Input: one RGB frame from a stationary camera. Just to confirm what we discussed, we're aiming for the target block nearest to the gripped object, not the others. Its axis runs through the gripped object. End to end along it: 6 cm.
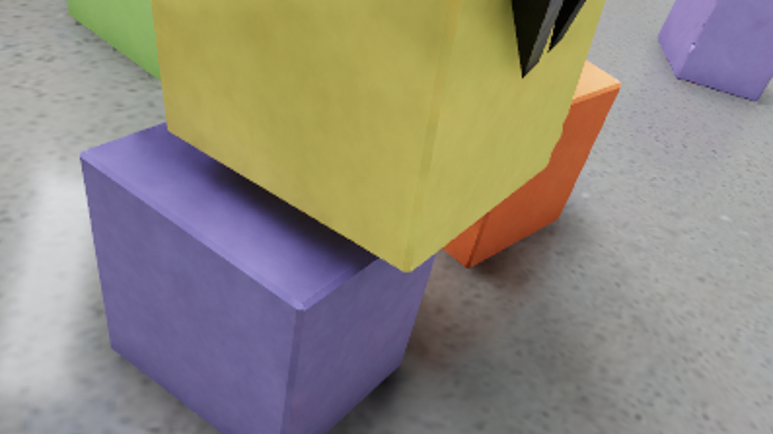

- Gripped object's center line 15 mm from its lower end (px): (383, 79)
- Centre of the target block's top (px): (281, 178)
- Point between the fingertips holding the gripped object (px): (404, 25)
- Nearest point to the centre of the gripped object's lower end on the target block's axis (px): (284, 140)
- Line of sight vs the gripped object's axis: 59.7 degrees
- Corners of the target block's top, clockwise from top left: (73, 149), (266, 82), (455, 202), (301, 310)
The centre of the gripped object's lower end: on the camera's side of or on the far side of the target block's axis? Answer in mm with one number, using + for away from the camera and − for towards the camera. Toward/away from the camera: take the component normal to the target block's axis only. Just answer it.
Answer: +3.5
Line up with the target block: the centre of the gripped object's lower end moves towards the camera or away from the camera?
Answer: Towards
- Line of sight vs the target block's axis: 54.5 degrees
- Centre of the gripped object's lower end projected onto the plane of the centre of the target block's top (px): (367, 185)
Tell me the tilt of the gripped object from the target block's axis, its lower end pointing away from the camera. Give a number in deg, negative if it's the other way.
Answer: -1.7
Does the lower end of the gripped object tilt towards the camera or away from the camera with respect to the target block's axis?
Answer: Towards
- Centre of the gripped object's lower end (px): (375, 150)
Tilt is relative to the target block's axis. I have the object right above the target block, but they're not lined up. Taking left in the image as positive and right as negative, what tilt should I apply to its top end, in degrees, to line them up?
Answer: -4.2°
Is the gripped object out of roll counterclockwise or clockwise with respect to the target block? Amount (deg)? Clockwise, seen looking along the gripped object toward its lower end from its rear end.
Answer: 0.6 degrees clockwise
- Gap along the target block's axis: 8.8 mm
